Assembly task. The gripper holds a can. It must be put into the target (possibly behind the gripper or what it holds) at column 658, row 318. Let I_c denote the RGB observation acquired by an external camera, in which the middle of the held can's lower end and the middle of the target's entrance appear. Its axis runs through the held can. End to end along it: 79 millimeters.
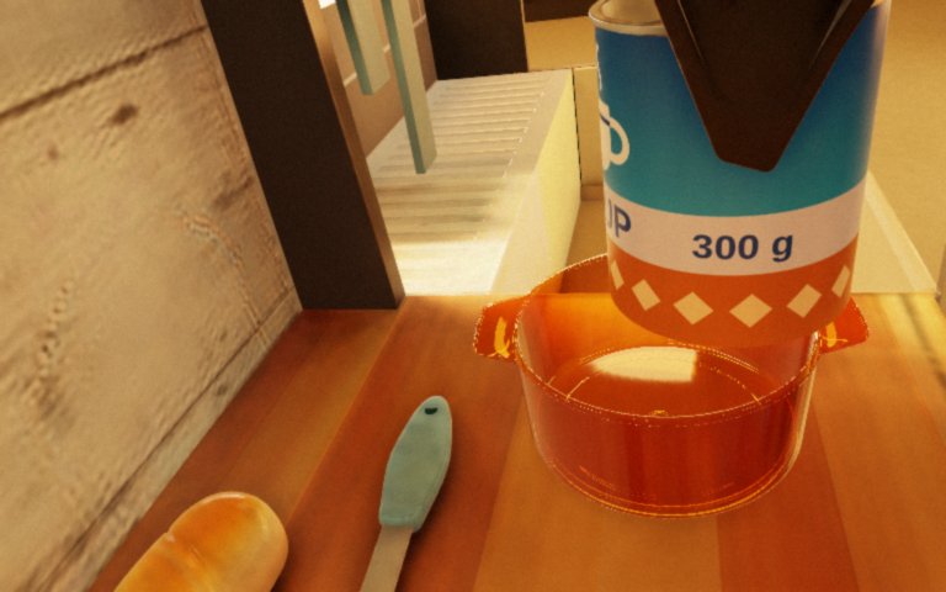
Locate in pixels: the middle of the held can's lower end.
[723, 282]
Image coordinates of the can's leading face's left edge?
[610, 282]
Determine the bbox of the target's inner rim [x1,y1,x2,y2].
[517, 250, 814, 415]
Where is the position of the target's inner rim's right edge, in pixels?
[815, 322]
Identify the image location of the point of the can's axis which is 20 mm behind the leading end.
[726, 220]
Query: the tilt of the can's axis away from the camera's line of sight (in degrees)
59 degrees
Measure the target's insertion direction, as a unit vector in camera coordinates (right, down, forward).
[0.15, 0.84, 0.52]
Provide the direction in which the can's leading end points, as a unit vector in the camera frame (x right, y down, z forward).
[0.15, 0.85, 0.50]
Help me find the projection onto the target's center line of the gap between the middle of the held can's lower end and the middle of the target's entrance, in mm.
2.5 mm
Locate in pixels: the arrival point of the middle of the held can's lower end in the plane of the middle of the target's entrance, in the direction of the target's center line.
[723, 290]
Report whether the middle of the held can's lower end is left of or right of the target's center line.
Right
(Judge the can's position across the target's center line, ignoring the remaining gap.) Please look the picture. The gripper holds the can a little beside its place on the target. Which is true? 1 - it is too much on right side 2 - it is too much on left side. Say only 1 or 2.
1
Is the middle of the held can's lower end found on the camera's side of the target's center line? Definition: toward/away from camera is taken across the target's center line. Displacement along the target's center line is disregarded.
No
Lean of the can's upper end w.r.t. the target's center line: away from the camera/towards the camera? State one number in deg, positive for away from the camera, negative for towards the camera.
1
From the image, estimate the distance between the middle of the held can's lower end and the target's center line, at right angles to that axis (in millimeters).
23.5 mm
